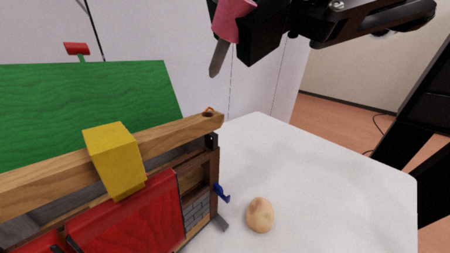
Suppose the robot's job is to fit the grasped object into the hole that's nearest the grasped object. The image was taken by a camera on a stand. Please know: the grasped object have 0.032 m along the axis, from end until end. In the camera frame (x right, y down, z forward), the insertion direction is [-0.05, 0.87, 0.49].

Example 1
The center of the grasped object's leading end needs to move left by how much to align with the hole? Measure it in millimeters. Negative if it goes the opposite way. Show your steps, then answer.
Lower end at (211,77), hole at (207,114)
Gap along the axis ≈ 20.0 mm
Pushed straight in, it lands at (211,114)
Its miss has a component of 3.7 px right
Scale that way ≈ 1.82 px/mm
Offset = 3.7 / 1.82 = 2.0 mm
=> 2.0

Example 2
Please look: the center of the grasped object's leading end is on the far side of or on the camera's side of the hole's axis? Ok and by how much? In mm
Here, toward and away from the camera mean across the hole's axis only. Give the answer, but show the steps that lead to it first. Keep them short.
Lower end at (211,77), hole at (207,114)
Gap along the axis ≈ 20.0 mm
Pushed straight in, it lands at (211,114)
Its miss has a component of 0.2 px towards the camera
Scale that way ≈ 0.76 px/mm
Offset = 0.2 / 0.76 = 0.3 mm
=> 0.3 mm to the camera's side

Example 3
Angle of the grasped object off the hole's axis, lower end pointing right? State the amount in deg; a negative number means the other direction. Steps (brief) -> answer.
Lower end at (211,77)
20 mm back along its center line: (227,33)
If it were straight, that would be at (211,27)
The difference has a component of 15.3 px right
At about 2.48 px/mm, that's 15.3 / 2.48 = 6.2 mm
Its upper end leans asin(6.2 / 20) = 18° that way, so its lower end points left
=> -18

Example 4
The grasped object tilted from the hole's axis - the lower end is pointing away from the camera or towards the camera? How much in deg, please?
19° away
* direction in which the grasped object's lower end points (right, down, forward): [-0.38, 0.63, 0.68]
